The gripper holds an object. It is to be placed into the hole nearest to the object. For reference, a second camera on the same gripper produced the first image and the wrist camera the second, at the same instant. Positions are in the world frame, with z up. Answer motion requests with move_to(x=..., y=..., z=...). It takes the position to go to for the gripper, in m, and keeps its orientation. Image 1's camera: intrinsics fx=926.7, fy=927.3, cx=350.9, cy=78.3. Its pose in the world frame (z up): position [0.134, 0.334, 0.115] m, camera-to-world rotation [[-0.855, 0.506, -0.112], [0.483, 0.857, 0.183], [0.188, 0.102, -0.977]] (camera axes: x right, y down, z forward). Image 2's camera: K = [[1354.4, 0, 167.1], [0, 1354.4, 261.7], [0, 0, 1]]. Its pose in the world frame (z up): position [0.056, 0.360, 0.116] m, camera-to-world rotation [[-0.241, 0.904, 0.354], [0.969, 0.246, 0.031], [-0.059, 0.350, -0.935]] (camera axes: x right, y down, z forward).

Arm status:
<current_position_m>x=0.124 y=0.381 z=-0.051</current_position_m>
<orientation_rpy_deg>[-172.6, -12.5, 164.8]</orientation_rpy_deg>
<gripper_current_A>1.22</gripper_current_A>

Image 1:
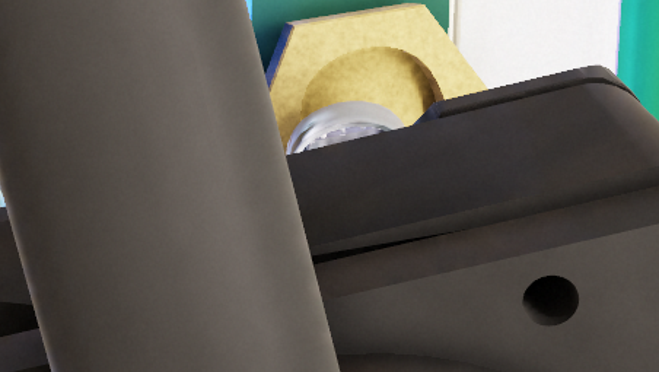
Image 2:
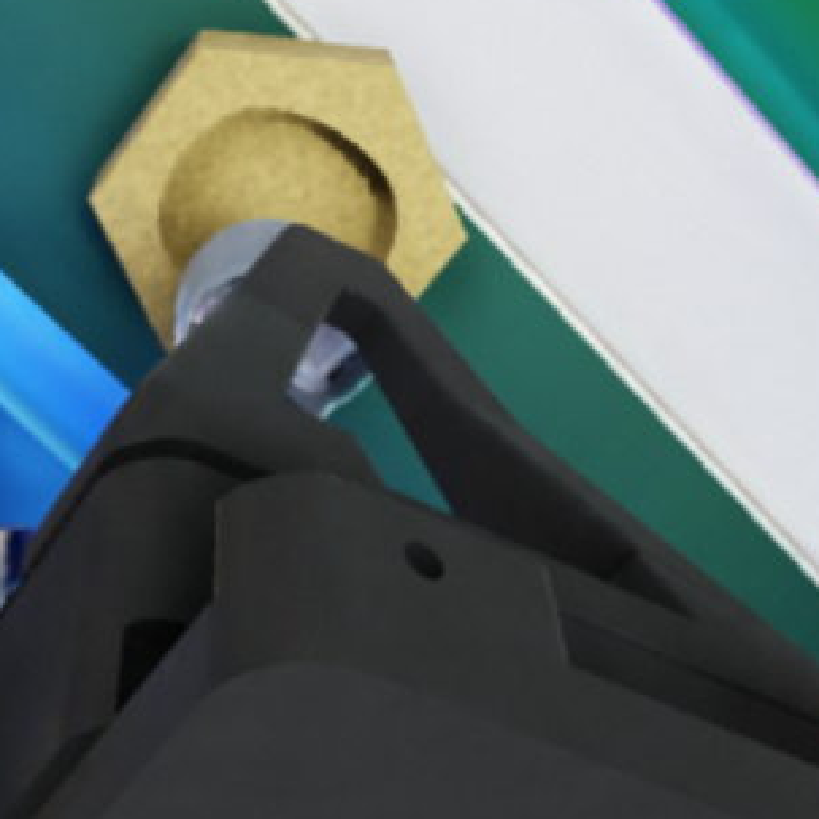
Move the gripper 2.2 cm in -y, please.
move_to(x=0.124, y=0.359, z=-0.051)

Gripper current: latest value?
1.22 A

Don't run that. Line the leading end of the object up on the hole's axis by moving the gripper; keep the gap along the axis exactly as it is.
move_to(x=0.115, y=0.378, z=-0.051)
